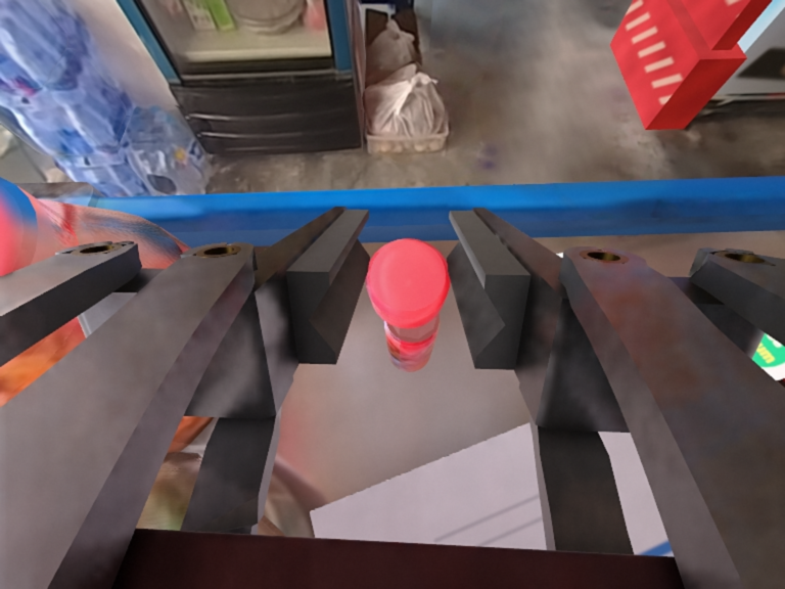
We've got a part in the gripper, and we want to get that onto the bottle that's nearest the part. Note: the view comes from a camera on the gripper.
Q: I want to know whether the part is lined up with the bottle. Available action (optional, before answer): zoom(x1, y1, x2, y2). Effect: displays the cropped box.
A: zoom(320, 240, 450, 370)
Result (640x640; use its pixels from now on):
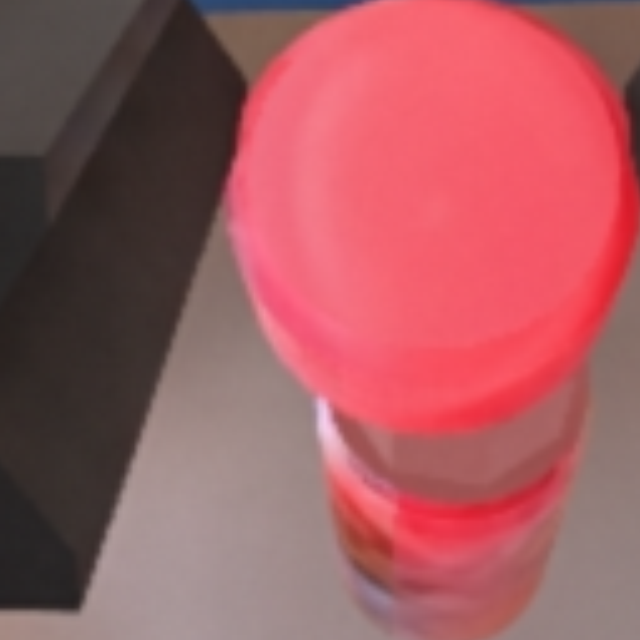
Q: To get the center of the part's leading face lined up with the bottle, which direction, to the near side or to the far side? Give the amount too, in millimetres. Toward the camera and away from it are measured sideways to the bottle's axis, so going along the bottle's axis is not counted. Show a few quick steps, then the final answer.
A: Bottom at (431, 252), bottle at (463, 308)
Gap along the axis ≈ 21.0 mm
Pushed straight on, it lands at (427, 347)
Its miss has a component of 41.5 px to the near side
Scale that way ≈ 10.36 px/mm
Offset = 41.5 / 10.36 = 4.0 mm
Answer: 4.0 mm to the far side
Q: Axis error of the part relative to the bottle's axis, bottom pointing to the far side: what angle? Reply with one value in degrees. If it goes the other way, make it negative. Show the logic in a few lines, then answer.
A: If it were straight, the part would be seen about 24° from end-on
It's seen about 17° from end-on
Its back end leans 24 - 17 = 7° to the near side, so its bottom points to the far side
Answer: 7
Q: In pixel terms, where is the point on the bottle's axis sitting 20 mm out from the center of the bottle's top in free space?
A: (472, 214)
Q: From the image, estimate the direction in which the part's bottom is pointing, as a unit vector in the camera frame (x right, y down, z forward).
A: [0.03, 0.28, 0.96]
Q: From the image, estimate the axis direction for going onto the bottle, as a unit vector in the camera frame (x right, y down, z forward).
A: [0.02, 0.40, 0.92]
